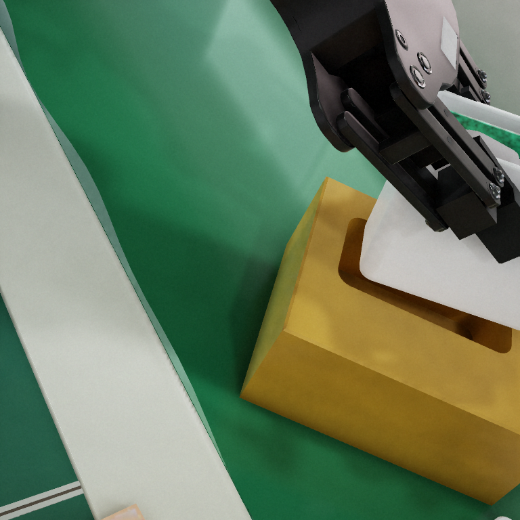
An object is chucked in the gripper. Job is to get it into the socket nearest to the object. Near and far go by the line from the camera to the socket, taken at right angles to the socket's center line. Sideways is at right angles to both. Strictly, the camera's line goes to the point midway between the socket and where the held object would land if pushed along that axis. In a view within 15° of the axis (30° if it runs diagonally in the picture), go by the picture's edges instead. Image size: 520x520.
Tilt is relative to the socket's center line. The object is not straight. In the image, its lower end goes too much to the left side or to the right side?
right
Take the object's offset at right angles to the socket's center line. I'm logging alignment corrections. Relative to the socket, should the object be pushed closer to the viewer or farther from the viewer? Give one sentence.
It should be pushed closer to the viewer.
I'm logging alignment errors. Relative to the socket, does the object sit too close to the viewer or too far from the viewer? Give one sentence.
It sits too far from the viewer.
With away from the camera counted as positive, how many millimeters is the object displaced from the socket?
2.2 mm
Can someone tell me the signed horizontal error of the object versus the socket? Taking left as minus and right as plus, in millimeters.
+2.9 mm
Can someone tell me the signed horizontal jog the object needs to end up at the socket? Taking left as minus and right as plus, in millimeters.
-2.9 mm
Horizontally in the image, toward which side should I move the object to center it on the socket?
The left.
